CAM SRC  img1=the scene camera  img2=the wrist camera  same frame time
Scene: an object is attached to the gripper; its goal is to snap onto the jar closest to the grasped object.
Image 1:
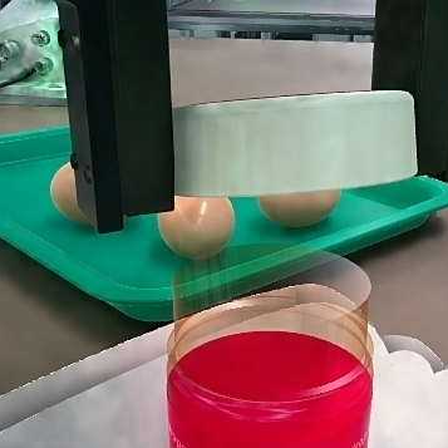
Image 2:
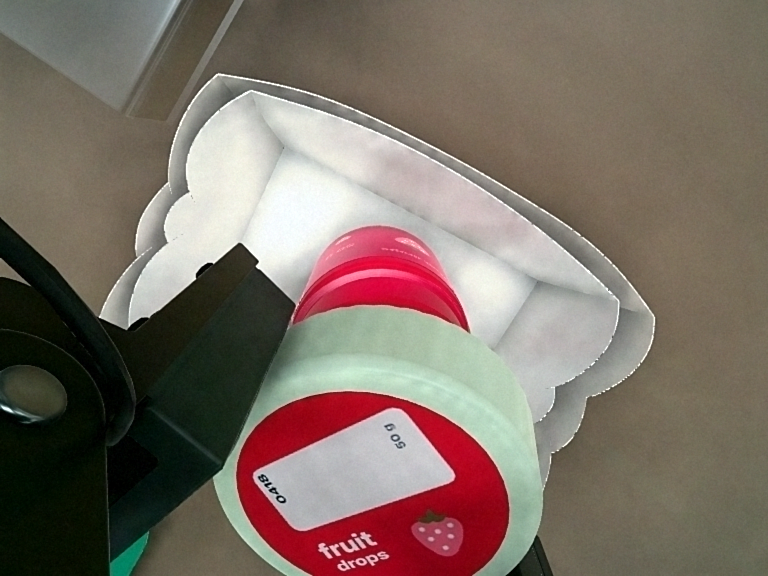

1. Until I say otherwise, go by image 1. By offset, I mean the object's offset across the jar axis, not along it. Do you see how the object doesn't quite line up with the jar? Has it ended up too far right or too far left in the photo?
It's ended up too far right.

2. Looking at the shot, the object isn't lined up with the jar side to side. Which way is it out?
Right

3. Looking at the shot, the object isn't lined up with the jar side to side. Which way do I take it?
Left

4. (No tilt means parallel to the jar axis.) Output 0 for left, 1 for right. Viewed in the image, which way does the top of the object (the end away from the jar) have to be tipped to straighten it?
1

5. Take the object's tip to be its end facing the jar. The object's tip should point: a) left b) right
a

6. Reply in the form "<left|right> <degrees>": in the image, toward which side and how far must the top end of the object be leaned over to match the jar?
right 6

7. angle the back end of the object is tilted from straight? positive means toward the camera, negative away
-12°

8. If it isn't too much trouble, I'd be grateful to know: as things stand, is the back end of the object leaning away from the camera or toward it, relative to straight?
Away

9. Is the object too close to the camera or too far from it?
Too close

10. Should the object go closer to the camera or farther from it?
Farther
